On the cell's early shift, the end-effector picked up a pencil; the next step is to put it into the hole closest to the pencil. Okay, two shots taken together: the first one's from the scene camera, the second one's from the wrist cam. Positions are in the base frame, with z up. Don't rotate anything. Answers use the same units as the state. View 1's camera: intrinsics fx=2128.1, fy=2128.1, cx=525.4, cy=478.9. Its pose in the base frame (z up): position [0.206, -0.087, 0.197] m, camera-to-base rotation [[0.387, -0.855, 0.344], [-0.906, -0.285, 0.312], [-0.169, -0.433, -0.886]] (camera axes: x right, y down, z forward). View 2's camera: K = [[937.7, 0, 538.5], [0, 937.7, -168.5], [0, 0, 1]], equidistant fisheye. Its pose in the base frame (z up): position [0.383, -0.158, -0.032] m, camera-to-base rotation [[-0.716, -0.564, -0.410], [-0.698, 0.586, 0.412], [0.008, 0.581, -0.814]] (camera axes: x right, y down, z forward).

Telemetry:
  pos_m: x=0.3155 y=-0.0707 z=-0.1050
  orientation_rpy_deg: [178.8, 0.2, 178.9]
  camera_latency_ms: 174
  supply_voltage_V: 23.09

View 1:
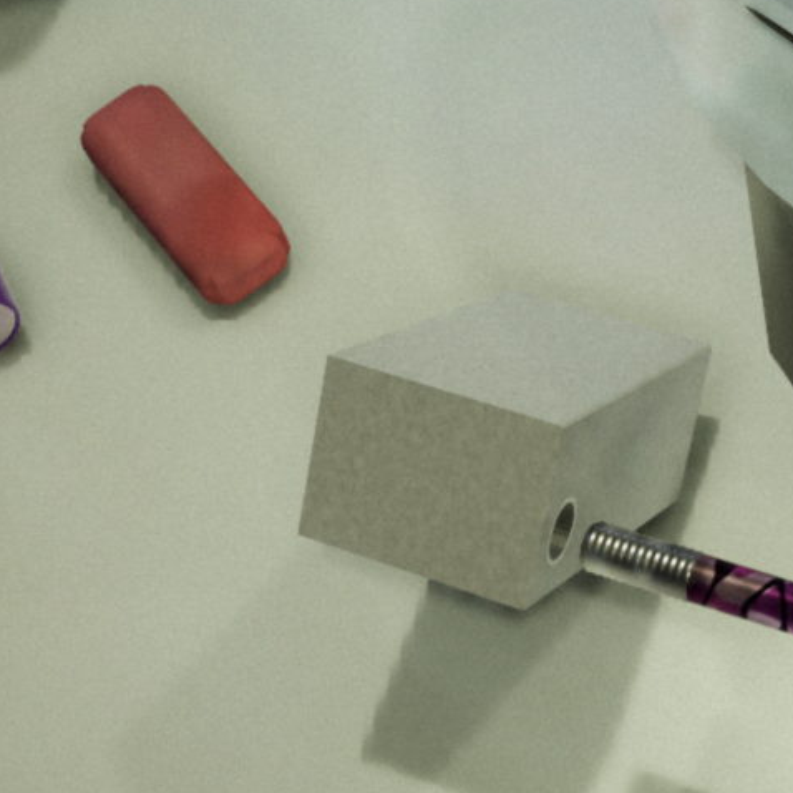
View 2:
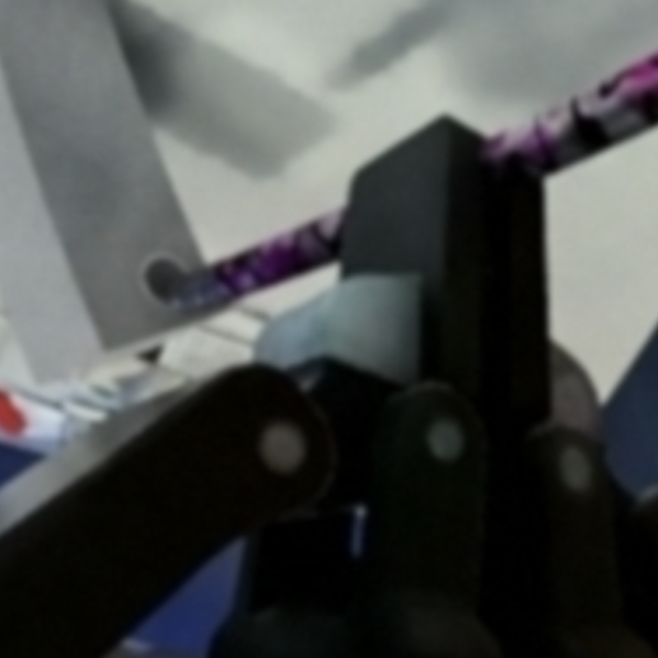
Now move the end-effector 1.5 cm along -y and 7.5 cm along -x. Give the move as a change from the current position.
x=-0.0750 y=-0.0150 z=0.0000

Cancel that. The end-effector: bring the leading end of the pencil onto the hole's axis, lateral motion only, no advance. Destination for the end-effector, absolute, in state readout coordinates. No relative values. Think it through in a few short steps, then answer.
Now at x=0.3155 y=-0.0707 z=-0.1050
Move by x=0.0024 y=0.0000 z=-0.0045
x: 0.3155 + 0.0024 = 0.3179
y: -0.0707 + 0.0000 = -0.0707
z: -0.1050 - 0.0045 = -0.1095
Final answer: x=0.3179 y=-0.0707 z=-0.1095
